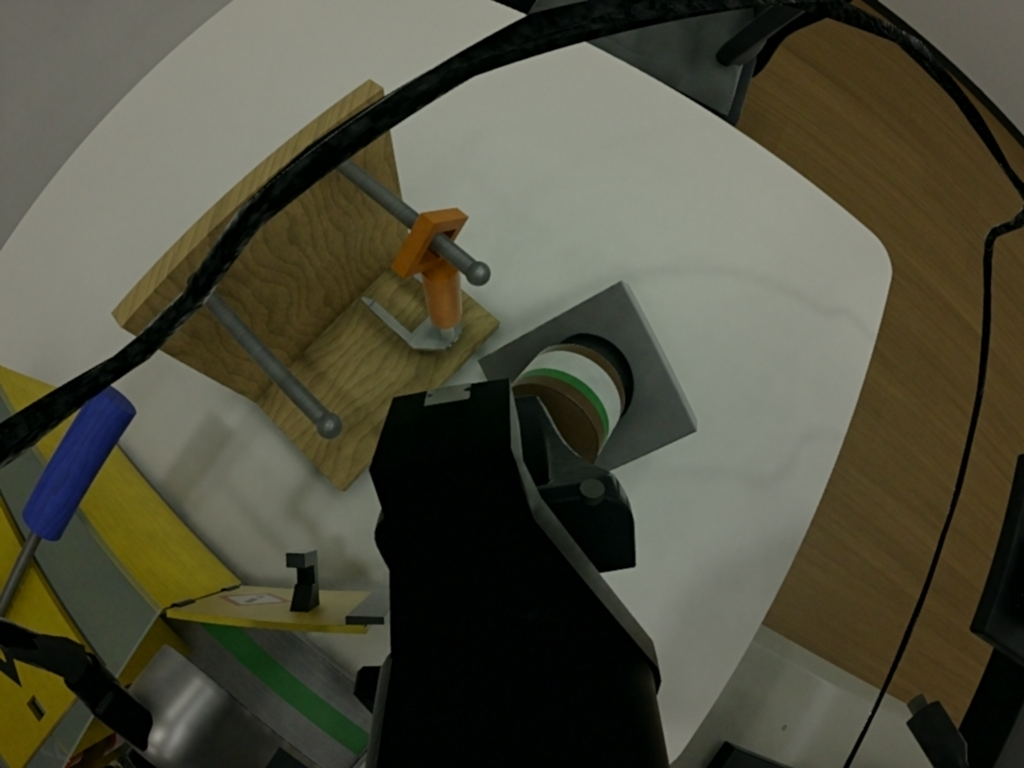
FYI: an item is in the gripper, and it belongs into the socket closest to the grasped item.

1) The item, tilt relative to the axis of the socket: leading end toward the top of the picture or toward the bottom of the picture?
up
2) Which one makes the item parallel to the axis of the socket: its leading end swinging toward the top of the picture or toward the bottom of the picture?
down
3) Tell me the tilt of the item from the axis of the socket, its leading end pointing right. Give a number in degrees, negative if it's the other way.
10
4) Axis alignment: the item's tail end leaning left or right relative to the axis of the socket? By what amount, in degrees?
10° left
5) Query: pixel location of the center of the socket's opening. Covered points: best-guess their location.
[582, 384]
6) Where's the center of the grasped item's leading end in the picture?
[577, 387]
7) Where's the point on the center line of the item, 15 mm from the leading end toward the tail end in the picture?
[563, 407]
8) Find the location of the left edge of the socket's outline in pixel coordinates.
[533, 382]
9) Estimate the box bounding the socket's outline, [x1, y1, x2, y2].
[533, 333, 633, 435]
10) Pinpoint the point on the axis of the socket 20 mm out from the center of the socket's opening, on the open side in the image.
[572, 390]
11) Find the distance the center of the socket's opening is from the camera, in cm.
22.7 cm
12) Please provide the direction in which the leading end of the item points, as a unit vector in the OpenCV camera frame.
[0.46, -0.52, 0.72]
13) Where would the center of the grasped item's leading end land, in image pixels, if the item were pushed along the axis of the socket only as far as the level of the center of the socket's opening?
[583, 384]
